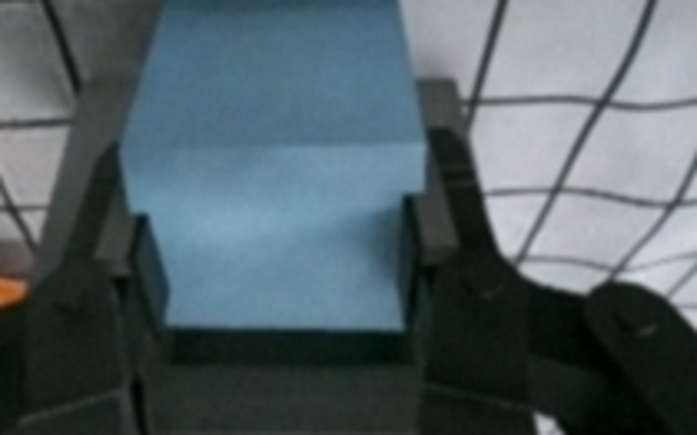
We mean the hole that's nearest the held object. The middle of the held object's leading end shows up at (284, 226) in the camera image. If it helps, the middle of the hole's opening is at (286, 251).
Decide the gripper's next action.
Tilt the held object's back end 2° to the right and 8° toward the viewer, pivoting on its leading end. Move the held object 3 mm toward the viewer. Then push it straight in.
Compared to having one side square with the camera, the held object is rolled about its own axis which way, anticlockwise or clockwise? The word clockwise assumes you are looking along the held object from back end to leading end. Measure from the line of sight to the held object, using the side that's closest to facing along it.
Clockwise
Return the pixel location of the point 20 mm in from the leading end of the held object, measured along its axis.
(281, 161)
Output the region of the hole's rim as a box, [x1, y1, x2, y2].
[158, 158, 416, 369]
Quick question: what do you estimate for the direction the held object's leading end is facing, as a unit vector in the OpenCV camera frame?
[0.06, 0.76, 0.65]
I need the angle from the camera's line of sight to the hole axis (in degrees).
30
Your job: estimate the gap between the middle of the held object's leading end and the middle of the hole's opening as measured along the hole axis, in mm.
6
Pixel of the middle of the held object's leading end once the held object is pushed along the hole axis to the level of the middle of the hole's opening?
(284, 240)
